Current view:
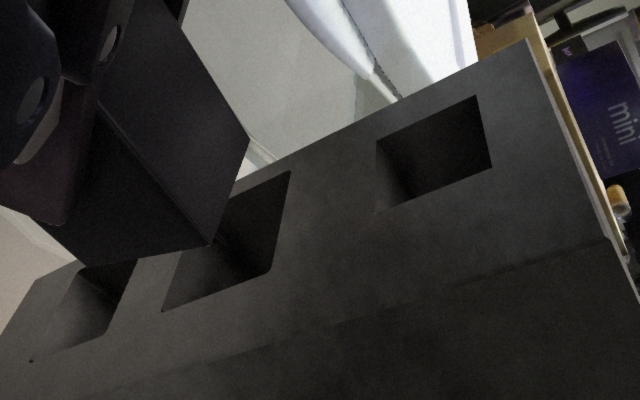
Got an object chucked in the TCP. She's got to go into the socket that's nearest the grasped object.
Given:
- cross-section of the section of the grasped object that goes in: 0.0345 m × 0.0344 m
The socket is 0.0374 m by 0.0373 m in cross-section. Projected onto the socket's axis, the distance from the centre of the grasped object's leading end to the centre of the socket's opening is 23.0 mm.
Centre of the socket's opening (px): [227, 238]
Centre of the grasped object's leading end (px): [173, 202]
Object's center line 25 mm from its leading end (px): [103, 118]
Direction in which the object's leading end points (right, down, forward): [0.40, 0.68, 0.62]
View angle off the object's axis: 60.5°
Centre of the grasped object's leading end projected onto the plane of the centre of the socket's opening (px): [237, 260]
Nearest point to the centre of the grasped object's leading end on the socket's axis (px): [167, 183]

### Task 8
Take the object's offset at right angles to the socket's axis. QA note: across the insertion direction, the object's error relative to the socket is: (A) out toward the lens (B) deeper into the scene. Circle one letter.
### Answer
A

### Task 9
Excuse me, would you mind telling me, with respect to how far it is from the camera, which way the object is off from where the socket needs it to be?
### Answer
Too near the camera

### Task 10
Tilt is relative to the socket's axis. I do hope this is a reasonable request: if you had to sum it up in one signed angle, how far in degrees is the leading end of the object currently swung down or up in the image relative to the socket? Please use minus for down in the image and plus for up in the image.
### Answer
-6.9°

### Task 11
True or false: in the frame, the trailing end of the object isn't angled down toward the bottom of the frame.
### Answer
True

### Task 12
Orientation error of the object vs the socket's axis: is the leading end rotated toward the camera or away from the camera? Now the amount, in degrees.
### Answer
Away, 8.2°

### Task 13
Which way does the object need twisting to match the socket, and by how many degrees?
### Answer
Counterclockwise, 4.1°

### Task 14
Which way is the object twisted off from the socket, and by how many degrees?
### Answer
Clockwise, 4.1°

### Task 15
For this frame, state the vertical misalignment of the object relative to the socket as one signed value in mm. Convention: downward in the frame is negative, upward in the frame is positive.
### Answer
-2.4 mm

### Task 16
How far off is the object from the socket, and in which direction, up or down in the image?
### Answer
2.4 mm down

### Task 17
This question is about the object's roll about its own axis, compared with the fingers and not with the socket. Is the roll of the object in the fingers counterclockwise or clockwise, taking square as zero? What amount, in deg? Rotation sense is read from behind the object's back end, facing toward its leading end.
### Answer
Counterclockwise, 1.5°
